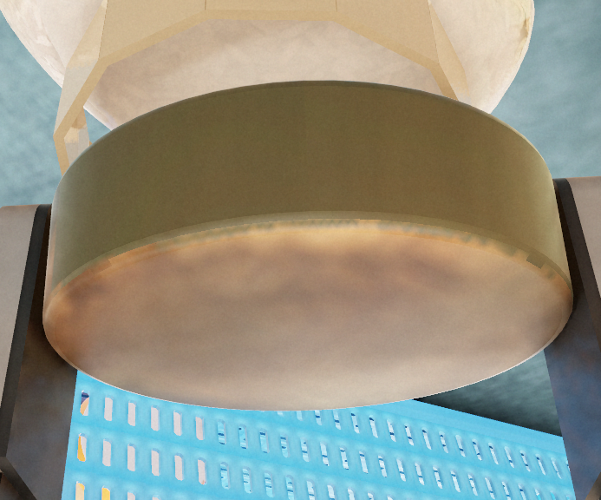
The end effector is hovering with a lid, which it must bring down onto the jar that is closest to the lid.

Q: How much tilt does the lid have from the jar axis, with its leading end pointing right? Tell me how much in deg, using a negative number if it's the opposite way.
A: -0.6

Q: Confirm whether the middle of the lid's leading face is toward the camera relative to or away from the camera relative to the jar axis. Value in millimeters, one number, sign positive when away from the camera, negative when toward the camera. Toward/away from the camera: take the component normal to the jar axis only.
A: -0.2

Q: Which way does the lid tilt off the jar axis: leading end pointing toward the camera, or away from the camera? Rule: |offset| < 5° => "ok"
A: Toward
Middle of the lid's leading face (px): [301, 220]
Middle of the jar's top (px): [265, 177]
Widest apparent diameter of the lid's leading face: 498 px
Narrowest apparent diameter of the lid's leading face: 235 px
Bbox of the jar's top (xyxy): [55, 8, 474, 295]
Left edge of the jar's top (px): [59, 182]
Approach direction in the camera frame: [-0.01, -0.79, 0.62]
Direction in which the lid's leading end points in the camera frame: [-0.03, -0.90, 0.43]
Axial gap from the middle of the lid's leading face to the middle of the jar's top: 8.2 mm
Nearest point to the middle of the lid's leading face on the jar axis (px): [266, 222]
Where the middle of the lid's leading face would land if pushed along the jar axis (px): [299, 175]
